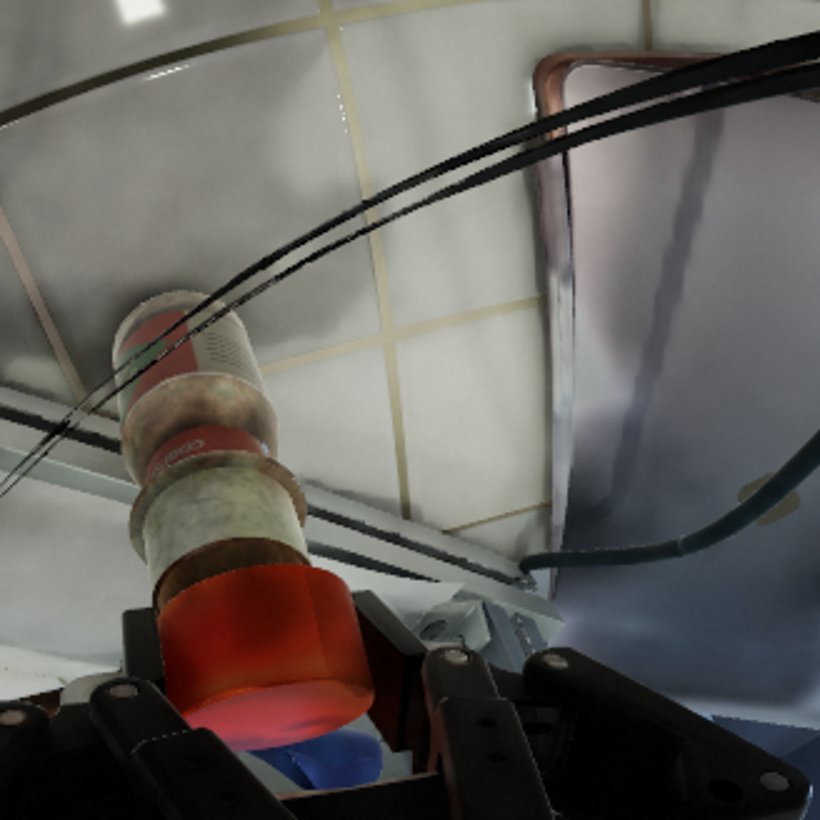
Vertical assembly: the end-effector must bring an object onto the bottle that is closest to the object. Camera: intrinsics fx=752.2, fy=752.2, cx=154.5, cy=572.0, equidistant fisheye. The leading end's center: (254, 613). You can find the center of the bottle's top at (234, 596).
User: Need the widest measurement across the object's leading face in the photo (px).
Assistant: 197 px
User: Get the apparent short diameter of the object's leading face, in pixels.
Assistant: 86 px
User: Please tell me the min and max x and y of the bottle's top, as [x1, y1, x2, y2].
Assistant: [150, 536, 315, 646]
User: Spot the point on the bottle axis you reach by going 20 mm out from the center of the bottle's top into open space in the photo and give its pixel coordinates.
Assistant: (249, 667)
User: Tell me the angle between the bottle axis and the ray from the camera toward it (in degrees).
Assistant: 50°
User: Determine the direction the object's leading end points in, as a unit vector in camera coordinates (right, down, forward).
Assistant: [-0.11, -0.86, 0.50]
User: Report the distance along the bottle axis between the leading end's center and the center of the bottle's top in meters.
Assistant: 0.009 m
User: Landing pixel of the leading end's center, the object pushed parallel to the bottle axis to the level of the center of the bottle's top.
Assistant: (247, 584)
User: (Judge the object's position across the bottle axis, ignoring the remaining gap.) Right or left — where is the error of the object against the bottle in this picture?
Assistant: Right
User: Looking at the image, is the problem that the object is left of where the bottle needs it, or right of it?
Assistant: It's right of it.
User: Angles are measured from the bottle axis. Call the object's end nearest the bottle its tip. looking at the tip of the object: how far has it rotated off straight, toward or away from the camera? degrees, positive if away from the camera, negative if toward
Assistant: -13°
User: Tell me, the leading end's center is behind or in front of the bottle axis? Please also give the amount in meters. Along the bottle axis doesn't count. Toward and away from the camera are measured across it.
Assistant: in front, 0.003 m
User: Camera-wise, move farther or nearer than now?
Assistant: Farther
